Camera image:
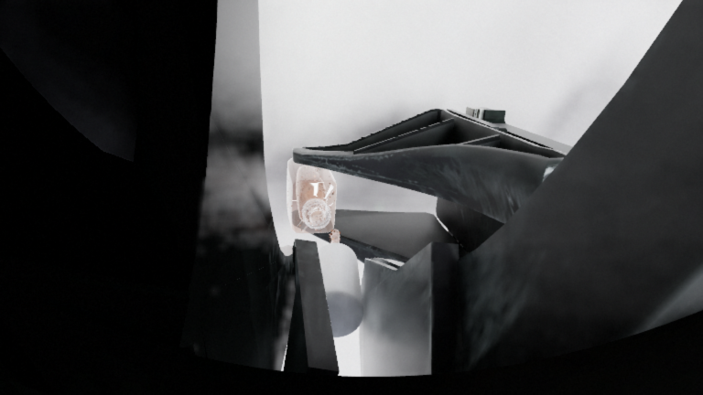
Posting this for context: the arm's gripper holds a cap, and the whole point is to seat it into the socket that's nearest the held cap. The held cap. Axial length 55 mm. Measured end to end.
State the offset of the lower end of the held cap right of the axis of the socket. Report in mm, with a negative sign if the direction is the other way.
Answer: 4.5
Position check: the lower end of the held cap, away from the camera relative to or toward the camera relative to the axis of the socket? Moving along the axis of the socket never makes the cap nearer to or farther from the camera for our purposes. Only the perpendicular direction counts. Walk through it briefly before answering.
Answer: Leading end at [334, 232], socket at [317, 218]
Gap along the axis ≈ 10.2 mm
Pushed straight in, it lands at [330, 222]
Its miss has a component of 8.5 px away from the camera
Scale that way ≈ 2.18 px/mm
Offset = 8.5 / 2.18 = 3.9 mm
Final answer: away
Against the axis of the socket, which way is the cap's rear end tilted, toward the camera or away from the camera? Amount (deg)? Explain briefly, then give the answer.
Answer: Leading end at [334, 232]
50 mm back along its center line: [335, 307]
If it were straight, that would be at [364, 310]
The difference has a component of 11.3 px toward the camera
At about 2.96 px/mm, that's 11.3 / 2.96 = 3.8 mm
Its rear end leans asin(3.8 / 50) = 4° that way, so its leading end points away from the camera
Final answer: toward, 4°
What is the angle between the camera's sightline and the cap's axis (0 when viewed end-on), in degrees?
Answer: 24°
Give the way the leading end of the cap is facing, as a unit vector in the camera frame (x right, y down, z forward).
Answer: [-0.04, -0.32, 0.95]
